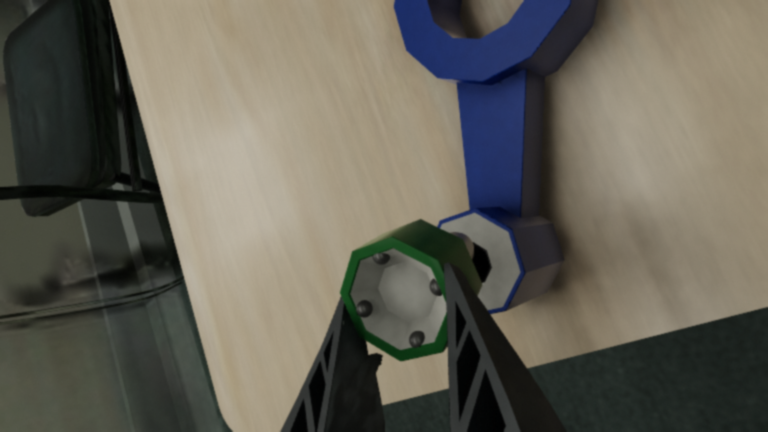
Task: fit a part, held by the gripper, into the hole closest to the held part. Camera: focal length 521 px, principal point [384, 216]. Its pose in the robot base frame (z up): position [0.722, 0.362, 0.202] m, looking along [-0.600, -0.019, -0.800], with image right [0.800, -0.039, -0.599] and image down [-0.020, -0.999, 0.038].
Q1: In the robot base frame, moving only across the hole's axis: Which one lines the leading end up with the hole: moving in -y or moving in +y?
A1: -y
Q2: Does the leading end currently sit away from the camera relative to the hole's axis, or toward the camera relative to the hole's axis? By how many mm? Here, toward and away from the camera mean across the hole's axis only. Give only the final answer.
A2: toward, 6.3 mm
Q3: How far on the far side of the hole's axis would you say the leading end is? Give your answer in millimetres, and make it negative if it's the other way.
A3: -6.3
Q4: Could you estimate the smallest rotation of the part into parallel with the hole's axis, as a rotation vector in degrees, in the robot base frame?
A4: [-12, -8, 0]
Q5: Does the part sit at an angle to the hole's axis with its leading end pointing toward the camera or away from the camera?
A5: away
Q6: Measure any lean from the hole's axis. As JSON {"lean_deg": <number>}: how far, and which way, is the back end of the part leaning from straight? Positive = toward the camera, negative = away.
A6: {"lean_deg": 5}
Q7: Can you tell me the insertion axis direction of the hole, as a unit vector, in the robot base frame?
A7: [0.00, 0.00, -1.00]
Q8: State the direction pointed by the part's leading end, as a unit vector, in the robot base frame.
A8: [-0.14, 0.20, -0.97]
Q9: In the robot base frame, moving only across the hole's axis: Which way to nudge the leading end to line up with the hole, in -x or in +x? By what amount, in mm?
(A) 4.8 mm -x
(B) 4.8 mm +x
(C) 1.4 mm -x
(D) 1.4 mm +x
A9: A
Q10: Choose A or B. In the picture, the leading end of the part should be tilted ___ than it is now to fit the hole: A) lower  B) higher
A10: A
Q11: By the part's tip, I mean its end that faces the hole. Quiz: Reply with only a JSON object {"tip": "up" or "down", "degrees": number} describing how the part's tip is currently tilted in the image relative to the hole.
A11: {"tip": "up", "degrees": 13}
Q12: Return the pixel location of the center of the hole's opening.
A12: [471, 264]
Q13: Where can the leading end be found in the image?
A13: [459, 247]
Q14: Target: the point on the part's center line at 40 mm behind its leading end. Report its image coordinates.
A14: [405, 293]
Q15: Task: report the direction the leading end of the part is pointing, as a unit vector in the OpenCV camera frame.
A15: [0.46, -0.24, 0.85]
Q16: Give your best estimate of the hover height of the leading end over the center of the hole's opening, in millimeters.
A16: 16.8 mm
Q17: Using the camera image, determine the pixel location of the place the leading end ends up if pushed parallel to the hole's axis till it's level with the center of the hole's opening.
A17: [483, 242]
